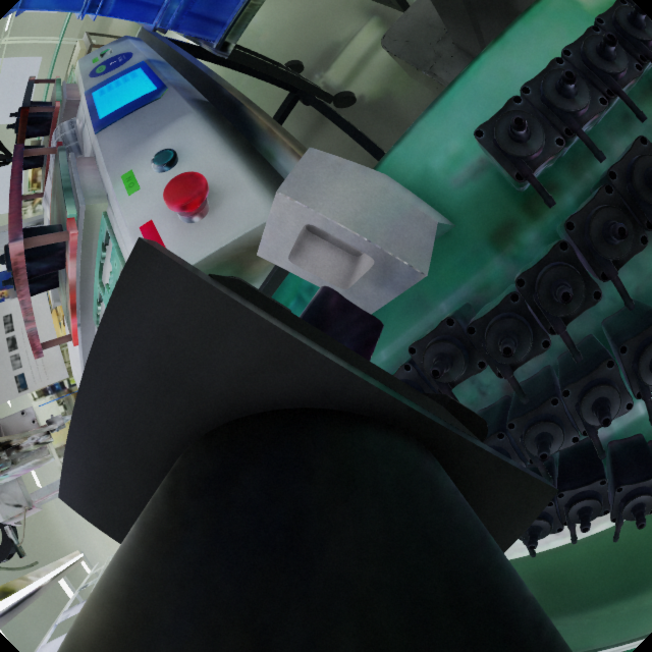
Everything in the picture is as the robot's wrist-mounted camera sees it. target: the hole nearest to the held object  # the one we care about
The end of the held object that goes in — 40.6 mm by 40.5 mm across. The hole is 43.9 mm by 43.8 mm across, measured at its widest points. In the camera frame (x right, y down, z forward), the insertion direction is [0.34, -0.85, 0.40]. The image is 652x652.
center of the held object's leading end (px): (343, 316)
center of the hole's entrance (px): (328, 260)
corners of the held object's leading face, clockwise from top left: (323, 281), (387, 324), (358, 343), (305, 309)
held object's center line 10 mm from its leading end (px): (334, 330)
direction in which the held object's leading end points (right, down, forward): [0.46, -0.79, 0.41]
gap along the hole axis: 29.9 mm
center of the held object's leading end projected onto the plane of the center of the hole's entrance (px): (359, 273)
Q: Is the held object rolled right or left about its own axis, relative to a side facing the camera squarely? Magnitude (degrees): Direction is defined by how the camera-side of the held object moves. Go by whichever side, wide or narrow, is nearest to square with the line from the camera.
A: right, 8 deg
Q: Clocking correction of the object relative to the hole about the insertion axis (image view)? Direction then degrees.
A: CW 3 deg
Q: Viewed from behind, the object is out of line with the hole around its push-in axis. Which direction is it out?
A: Counterclockwise
